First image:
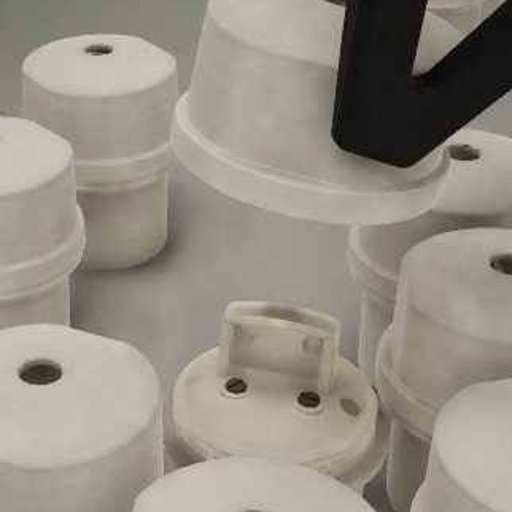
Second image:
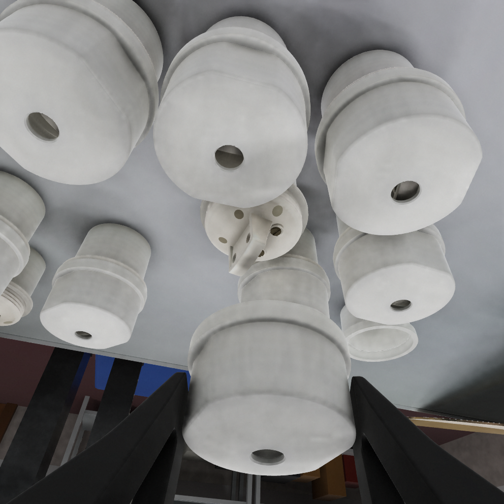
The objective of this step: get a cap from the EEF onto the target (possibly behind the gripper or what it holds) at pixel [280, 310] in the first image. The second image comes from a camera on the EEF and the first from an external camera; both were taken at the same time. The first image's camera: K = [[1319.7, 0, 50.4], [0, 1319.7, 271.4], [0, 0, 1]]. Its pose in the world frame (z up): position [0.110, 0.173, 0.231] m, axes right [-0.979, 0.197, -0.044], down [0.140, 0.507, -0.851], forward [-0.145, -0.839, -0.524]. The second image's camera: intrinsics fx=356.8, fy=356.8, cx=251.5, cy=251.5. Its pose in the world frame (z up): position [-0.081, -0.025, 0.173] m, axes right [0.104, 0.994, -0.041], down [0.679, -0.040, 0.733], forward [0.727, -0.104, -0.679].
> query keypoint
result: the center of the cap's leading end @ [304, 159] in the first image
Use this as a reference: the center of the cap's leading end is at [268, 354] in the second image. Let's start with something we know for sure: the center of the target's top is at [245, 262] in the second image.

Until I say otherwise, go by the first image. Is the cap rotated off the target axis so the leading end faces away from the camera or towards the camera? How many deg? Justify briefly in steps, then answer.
If it were straight, the cap would be seen about 63° from end-on
It's seen about 66° from end-on
Its back end leans 66 - 63 = 3° away from the camera, so its leading end points towards the camera
=> Towards, 3°
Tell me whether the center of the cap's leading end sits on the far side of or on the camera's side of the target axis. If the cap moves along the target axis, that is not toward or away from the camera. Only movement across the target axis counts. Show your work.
The first image: leading end at [304, 159], target at [280, 310]
The second image: leading end at [268, 354], target at [245, 262]
Let g be the gap along the axis, d the offset away from the first image's camera, and s the offset to the right in the first image
s ≈ 2.8 mm
In the first image it looks 28.1 mm out along the axis: 0.84 g + 0.55 d = 28.1
In the second image it looks 9.3 mm across the axis (right is positive): -0.98 d + 0.22 s = 9.3
Solving: g = 39.3 mm, d = -8.9 mm
=> Camera's side
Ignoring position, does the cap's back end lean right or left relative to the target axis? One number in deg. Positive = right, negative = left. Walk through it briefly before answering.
Leading end at [304, 159]
20 mm back along its center line: [329, 58]
If it were straight, that would be at [311, 58]
The difference has a component of 18.2 px right
At about 5.75 px/mm, that's 18.2 / 5.75 = 3.2 mm
Its back end leans asin(3.2 / 20) = 9° that way, so its leading end points left
=> 9
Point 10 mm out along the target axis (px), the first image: [283, 269]
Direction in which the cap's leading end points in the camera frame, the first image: [-0.12, 0.85, 0.50]
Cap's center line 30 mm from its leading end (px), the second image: [267, 452]
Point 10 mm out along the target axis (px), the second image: [244, 282]
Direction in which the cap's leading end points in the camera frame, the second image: [0.04, -0.61, 0.79]
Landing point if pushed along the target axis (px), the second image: [269, 262]
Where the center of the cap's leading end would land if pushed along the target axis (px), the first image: [293, 335]
